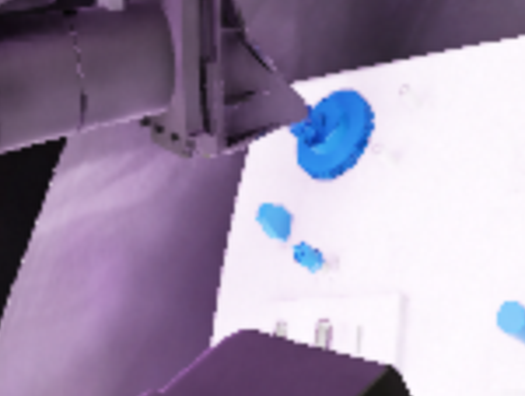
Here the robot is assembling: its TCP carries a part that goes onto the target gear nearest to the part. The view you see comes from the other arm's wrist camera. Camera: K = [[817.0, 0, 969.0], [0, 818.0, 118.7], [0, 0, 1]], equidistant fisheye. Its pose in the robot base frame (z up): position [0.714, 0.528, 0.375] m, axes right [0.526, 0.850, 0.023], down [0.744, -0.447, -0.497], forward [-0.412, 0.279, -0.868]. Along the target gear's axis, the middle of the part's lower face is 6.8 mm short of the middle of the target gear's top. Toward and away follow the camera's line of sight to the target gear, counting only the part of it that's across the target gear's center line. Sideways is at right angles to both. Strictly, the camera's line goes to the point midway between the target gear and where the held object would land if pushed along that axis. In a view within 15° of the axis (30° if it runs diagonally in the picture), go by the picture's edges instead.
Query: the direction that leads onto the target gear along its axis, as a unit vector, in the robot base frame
[0.00, 0.00, -1.00]
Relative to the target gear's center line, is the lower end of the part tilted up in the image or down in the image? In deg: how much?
Hard to tell from this view: probably between 24 degrees up and 7 degrees down. A closer look or another angle would help.
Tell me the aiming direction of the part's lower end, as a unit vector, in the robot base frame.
[0.05, -0.02, -1.00]
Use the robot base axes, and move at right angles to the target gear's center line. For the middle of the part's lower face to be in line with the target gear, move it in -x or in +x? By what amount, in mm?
Unclear from this view: somewhere between 11.0 mm -x and 2.0 mm +x. A closer look or another angle would help.
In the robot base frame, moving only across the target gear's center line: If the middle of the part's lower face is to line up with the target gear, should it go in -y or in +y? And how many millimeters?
Unclear from this view: somewhere between 4.0 mm -y and 7.0 mm +y. A closer look or another angle would help.
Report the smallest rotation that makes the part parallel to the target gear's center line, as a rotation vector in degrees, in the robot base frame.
[1, 3, 0]
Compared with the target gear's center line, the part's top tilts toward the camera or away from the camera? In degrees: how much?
Unclear from this view: probably between 3 degrees toward and 28 degrees away. A closer look or another angle would help.
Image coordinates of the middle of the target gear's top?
[320, 121]
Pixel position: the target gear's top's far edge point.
[308, 111]
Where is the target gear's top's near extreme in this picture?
[332, 132]
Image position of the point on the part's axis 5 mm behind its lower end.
[304, 123]
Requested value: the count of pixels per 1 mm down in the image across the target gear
1.6
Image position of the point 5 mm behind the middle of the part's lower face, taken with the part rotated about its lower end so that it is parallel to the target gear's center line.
[304, 123]
